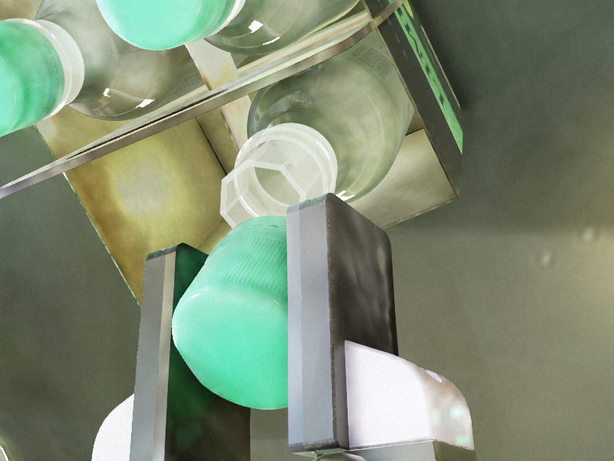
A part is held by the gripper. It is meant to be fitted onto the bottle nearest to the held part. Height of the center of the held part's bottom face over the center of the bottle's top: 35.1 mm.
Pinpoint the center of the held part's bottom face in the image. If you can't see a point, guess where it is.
(285, 276)

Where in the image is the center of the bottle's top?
(261, 203)

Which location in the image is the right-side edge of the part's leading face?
(355, 286)

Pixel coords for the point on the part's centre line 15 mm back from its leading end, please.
(256, 329)

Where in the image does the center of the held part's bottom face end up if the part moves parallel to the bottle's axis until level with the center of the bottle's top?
(324, 209)

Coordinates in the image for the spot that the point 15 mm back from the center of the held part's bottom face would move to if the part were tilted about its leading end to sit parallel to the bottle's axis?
(262, 315)

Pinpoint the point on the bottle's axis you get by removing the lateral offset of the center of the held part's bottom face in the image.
(208, 267)

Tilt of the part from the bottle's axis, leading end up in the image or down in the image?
Up

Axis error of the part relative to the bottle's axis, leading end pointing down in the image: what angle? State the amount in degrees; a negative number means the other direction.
-11

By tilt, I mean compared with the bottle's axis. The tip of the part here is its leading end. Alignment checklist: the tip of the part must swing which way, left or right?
left

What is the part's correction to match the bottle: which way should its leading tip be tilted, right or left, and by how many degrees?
Left, 4 degrees
